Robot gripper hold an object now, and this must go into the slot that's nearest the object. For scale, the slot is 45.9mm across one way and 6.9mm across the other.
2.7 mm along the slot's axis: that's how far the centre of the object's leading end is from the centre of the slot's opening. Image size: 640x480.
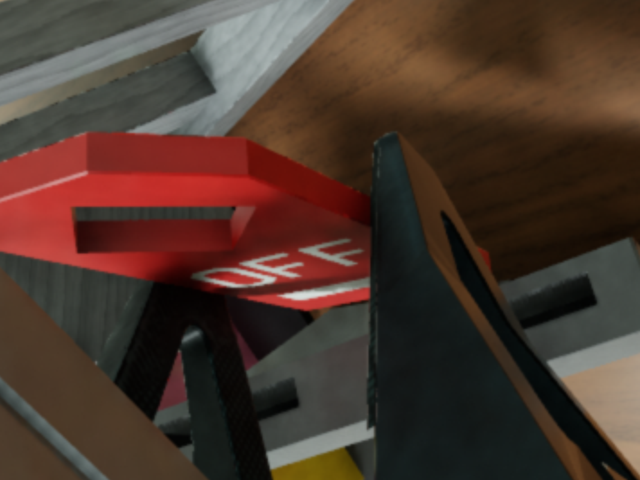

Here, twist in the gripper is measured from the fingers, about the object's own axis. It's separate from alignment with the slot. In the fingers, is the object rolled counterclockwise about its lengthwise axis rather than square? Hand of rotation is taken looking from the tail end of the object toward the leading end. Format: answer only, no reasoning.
no

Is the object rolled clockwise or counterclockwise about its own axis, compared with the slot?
clockwise

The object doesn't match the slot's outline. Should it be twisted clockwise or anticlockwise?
anticlockwise

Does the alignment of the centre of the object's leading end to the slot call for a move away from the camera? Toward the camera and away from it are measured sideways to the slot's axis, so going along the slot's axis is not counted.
no

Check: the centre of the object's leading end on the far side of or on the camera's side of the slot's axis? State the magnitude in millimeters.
far side, 21 mm

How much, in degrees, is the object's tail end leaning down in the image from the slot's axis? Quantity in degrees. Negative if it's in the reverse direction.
3

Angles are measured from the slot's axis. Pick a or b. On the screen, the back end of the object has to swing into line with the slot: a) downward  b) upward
b
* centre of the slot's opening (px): (483, 325)
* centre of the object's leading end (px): (393, 282)
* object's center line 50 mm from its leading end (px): (254, 241)
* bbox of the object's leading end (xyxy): [304, 251, 492, 311]
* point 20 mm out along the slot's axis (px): (445, 310)
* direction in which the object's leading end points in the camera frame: [0.47, 0.19, 0.86]
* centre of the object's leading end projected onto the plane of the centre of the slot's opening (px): (398, 285)
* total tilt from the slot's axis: 3 degrees
